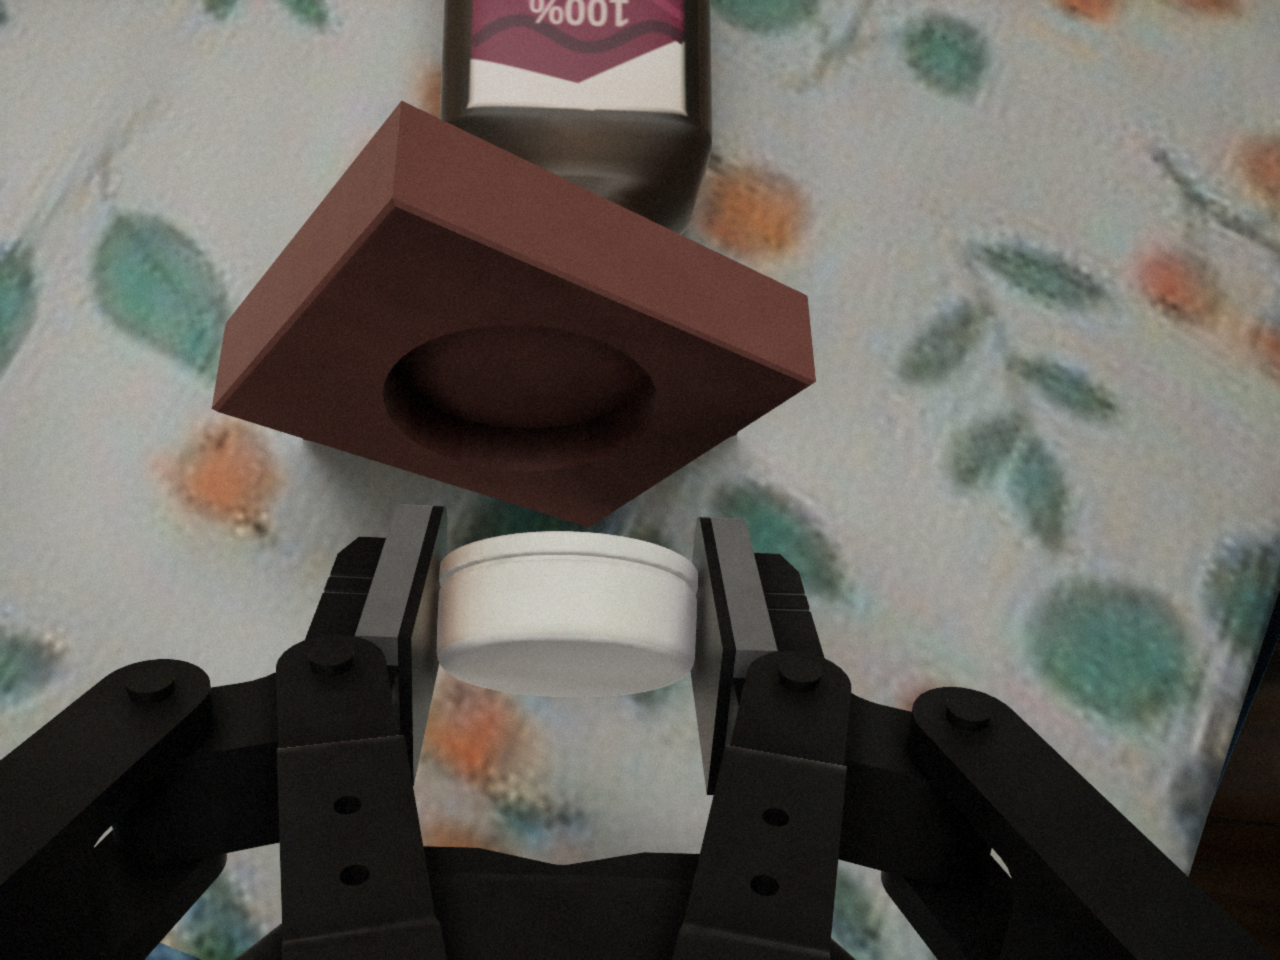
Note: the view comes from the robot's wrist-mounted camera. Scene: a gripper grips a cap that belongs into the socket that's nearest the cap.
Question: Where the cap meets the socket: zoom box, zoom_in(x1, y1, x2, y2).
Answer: zoom_in(250, 170, 870, 790)
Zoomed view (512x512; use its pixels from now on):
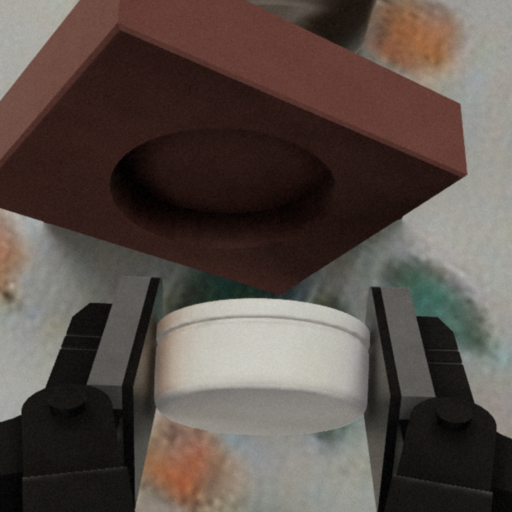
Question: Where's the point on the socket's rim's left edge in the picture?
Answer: (110, 191)
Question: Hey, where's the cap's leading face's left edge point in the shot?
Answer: (155, 330)
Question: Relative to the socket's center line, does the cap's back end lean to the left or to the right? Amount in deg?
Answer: 1.1 degrees left
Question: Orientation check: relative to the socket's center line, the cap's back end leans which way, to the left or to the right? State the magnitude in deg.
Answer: 1.1 degrees left
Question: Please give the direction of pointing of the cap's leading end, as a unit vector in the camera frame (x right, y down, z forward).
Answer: [0.01, -0.93, 0.38]
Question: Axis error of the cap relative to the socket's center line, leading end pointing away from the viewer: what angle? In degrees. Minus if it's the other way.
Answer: -6.6
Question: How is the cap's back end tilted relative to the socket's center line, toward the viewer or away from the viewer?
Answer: Away
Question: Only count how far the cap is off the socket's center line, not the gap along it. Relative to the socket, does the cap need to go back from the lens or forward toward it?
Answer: Back from the lens, 3.7 mm.
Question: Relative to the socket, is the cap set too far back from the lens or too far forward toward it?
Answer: Too far forward toward the lens, 3.7 mm.
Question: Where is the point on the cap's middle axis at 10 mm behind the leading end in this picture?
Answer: (261, 389)
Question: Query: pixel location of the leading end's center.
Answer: (263, 333)
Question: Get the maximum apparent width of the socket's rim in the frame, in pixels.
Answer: 227
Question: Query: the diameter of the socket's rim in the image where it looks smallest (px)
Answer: 120
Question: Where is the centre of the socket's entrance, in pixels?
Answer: (224, 193)
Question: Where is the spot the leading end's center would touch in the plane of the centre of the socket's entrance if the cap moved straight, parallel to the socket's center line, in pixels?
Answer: (264, 184)
